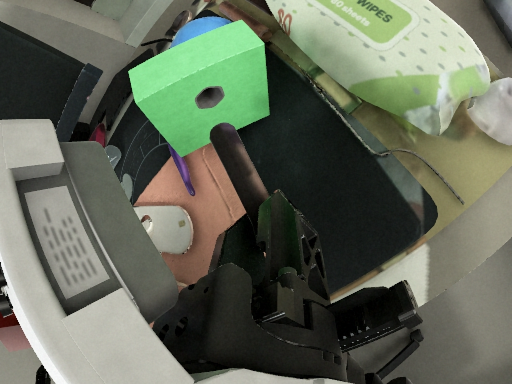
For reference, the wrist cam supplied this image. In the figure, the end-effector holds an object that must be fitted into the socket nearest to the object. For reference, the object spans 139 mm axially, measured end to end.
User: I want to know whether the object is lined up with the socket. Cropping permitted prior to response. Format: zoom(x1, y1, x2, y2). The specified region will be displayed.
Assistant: zoom(110, 40, 300, 230)
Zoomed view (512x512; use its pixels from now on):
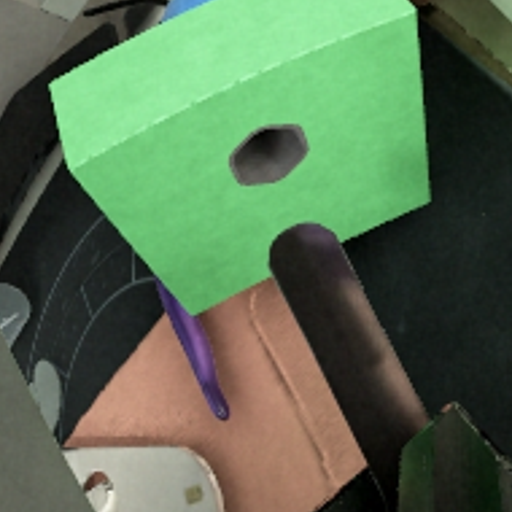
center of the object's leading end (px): (297, 241)
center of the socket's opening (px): (269, 155)
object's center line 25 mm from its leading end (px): (334, 315)
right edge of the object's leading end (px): (325, 227)
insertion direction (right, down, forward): [-0.44, -0.85, 0.30]
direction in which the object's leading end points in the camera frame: [-0.42, -0.82, 0.40]
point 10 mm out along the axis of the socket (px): (282, 179)
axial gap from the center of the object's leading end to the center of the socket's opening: 0.0305 m
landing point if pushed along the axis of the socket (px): (256, 161)
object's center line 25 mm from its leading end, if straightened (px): (337, 320)
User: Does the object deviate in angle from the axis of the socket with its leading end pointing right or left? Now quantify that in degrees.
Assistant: 0°
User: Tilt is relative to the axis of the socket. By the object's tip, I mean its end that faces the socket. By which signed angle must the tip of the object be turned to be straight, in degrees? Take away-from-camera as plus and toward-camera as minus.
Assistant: -6°
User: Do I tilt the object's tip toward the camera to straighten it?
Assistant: Yes.
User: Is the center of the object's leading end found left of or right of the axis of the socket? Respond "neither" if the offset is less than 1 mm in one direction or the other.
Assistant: left
